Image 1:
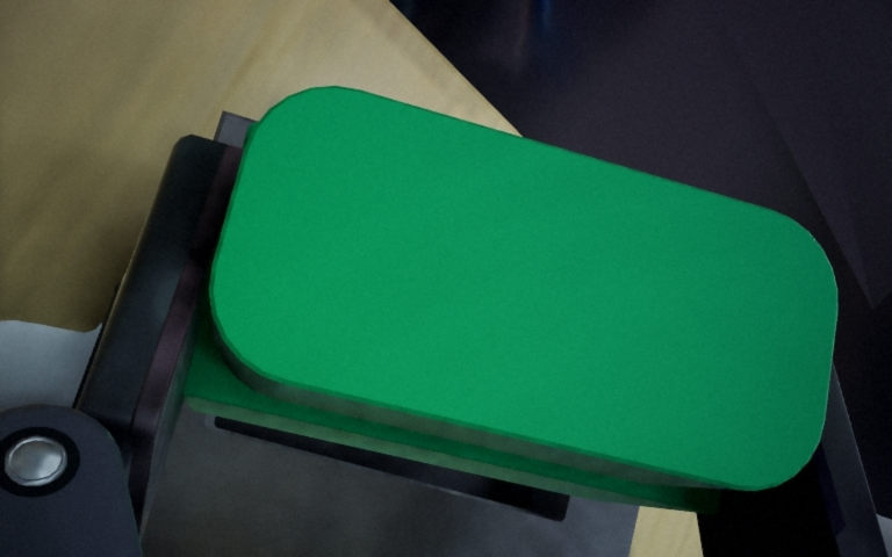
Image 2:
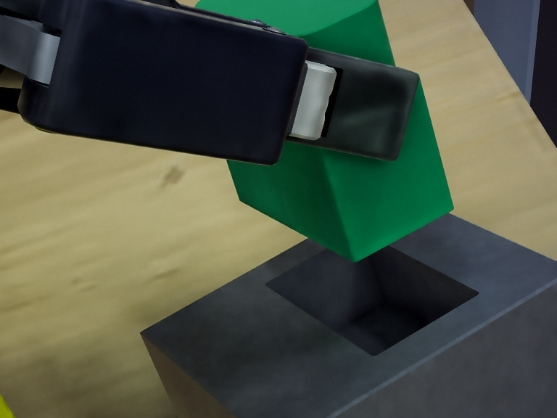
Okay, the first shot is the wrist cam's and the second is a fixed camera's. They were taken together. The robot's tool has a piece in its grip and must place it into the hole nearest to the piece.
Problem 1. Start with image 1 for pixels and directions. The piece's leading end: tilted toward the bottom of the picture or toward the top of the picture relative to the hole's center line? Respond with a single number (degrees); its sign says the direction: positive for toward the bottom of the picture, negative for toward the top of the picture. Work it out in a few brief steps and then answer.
Leading end at (423, 355)
50 mm back along its center line: (521, 303)
If it were straight, that would be at (498, 322)
The difference has a component of 19.1 px toward the top of the picture
At about 9.91 px/mm, that's 19.1 / 9.91 = 1.9 mm
Its tail end leans asin(1.9 / 50) = 2° that way, so its leading end points toward the bottom of the picture
Answer: +2
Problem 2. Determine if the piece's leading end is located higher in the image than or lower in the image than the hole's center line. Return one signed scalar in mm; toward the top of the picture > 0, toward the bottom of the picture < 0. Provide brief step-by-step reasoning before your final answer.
Leading end at (423, 355), hole at (412, 383)
Gap along the axis ≈ 24.2 mm
Pushed straight in, it lands at (403, 364)
Its miss has a component of 19.0 px toward the top of the picture
Scale that way ≈ 5.7 px/mm
Offset = 19.0 / 5.7 = 3.3 mm
Answer: +3.3
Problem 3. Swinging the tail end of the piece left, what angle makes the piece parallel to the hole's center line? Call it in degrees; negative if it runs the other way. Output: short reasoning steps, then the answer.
Leading end at (423, 355)
50 mm back along its center line: (521, 303)
If it were straight, that would be at (498, 322)
The difference has a component of 23.8 px right
At about 9.71 px/mm, that's 23.8 / 9.71 = 2.5 mm
Its tail end leans asin(2.5 / 50) = 3° that way, so its leading end points left
Answer: +3
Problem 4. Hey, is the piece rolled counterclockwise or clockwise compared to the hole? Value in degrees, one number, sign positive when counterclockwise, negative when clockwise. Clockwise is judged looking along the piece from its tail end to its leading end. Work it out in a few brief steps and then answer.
Across its leading end, its midline runs from (401, 457) to (445, 257)
Matched to the hole, that would run from (397, 456) to (449, 259)
So it's rolled about 2° counterclockwise
Answer: +2
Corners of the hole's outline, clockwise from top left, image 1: (260, 241), (605, 343), (563, 523), (202, 427)
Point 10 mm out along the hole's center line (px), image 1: (421, 381)
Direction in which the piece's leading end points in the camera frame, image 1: [-0.22, 0.18, 0.96]
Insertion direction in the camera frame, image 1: [-0.17, 0.14, 0.97]
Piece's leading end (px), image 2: (341, 204)
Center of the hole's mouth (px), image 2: (365, 288)
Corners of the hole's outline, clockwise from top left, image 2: (263, 284), (359, 230), (480, 293), (373, 357)
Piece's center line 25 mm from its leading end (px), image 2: (316, 120)
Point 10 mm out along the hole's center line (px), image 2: (354, 257)
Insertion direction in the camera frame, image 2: [0.33, 0.86, 0.39]
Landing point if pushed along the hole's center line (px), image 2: (369, 281)
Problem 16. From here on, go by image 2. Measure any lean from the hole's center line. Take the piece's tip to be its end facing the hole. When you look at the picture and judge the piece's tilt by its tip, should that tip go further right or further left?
The tip should go further right.
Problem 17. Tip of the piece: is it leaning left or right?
Left.
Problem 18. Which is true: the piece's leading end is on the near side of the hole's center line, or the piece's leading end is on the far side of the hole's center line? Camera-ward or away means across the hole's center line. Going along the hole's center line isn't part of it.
Far side
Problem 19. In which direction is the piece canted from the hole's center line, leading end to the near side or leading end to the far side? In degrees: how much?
1 degree to the far side
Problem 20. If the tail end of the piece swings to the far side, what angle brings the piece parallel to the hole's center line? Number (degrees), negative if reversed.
+1
